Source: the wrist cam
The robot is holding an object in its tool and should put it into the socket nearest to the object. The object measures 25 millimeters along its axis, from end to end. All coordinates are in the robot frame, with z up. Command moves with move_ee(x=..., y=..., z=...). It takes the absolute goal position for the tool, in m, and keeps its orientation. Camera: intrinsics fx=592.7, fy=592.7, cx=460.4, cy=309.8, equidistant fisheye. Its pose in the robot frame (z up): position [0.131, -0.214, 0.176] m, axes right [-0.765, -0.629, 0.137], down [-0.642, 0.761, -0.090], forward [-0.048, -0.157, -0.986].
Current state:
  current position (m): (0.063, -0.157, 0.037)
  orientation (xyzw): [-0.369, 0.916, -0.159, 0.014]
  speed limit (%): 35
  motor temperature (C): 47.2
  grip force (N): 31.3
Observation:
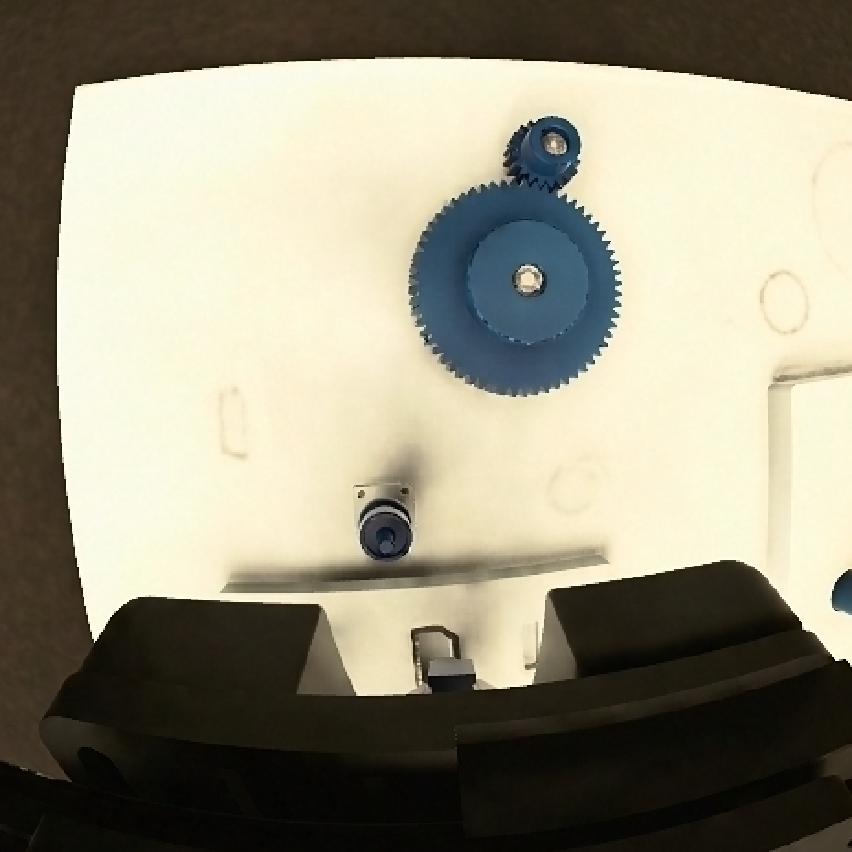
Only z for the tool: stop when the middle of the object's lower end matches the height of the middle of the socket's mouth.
move_ee(x=0.063, y=-0.157, z=0.029)
